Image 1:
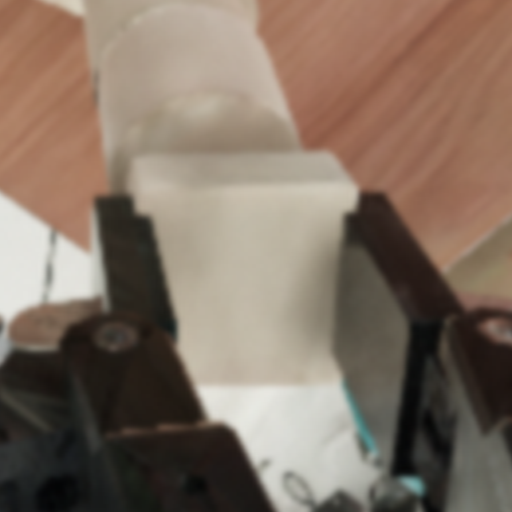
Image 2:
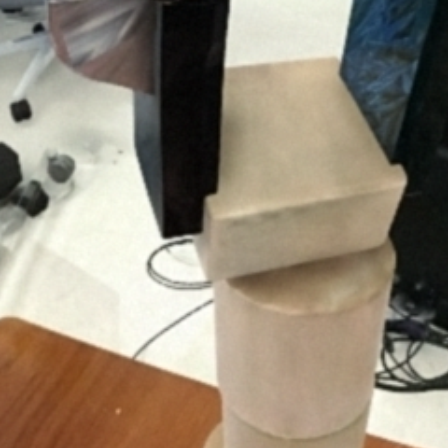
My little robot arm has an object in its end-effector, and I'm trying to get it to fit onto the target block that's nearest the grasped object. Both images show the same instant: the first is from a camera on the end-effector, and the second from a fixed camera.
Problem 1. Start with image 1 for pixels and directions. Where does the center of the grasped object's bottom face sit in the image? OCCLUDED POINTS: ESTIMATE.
(225, 248)
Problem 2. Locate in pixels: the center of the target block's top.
(207, 179)
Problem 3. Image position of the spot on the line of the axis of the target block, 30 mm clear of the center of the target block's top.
(240, 307)
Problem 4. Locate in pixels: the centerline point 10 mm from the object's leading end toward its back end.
(236, 276)
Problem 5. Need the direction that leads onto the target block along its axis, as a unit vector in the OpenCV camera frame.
[-0.02, -0.51, 0.86]
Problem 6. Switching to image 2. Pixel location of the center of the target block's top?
(304, 247)
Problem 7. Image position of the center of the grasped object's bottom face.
(270, 193)
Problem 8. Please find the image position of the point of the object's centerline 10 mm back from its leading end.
(278, 147)
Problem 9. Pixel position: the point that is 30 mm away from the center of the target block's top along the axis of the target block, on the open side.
(319, 72)
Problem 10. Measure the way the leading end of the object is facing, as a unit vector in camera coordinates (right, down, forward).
[-0.21, 0.60, 0.77]
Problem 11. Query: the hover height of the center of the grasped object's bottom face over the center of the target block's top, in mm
5
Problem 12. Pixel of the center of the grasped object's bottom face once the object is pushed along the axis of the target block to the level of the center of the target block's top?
(269, 216)
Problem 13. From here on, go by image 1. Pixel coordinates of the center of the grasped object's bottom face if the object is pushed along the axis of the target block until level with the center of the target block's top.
(220, 230)
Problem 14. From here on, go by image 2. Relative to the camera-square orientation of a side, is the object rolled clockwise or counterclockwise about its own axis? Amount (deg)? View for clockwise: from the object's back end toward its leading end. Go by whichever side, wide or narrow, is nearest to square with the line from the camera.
25 degrees counterclockwise
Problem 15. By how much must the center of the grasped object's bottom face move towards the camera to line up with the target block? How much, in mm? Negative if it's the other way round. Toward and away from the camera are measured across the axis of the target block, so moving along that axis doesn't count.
7
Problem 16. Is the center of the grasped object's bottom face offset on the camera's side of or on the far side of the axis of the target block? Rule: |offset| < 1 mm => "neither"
Far side
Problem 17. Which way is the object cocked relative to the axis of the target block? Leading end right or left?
Left
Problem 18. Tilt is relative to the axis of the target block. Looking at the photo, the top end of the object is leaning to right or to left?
right
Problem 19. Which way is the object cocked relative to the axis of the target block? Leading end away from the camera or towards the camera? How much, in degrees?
11 degrees away
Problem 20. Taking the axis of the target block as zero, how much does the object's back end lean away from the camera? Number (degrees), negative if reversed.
-11
